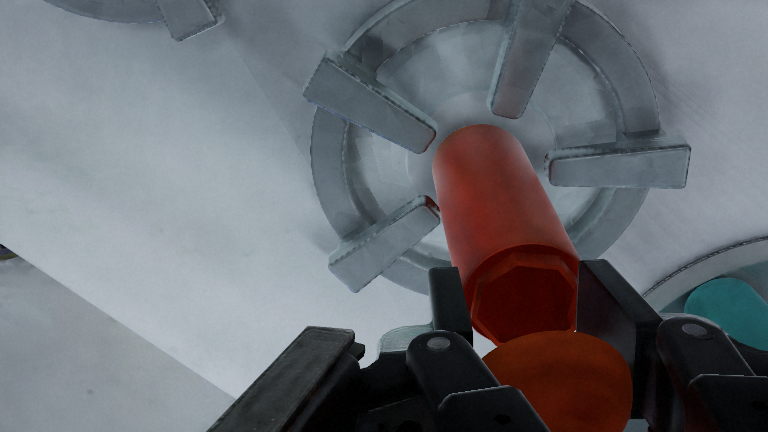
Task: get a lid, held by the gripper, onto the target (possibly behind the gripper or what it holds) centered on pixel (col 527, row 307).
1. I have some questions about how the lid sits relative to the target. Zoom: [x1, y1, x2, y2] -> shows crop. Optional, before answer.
[410, 132, 710, 432]
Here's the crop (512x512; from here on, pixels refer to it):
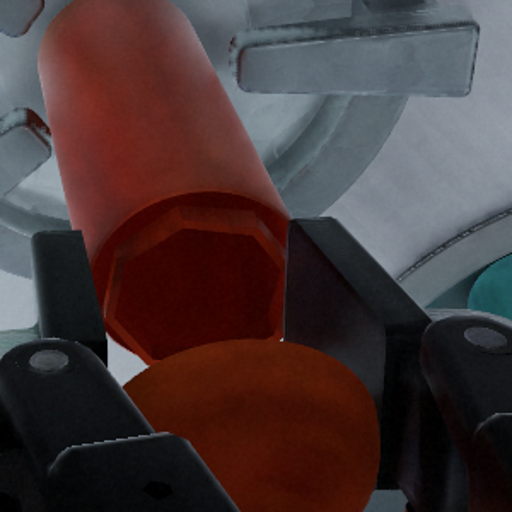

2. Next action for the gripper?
Tilt the lid's rear end 3.6° toward the viewer, pivoting on its leading end. Shift the lid 4 mm away from the viewer. Then slide it straight on.

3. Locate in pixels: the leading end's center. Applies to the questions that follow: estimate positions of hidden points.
[230, 443]

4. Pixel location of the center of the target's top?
[201, 299]

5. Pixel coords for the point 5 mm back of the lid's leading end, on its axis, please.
[239, 475]

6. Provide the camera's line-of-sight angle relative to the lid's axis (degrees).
48.4°

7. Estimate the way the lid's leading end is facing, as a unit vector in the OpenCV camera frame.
[0.00, -0.53, 0.85]

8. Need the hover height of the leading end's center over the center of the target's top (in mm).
35 mm

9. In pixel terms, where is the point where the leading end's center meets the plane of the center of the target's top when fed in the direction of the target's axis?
[191, 277]
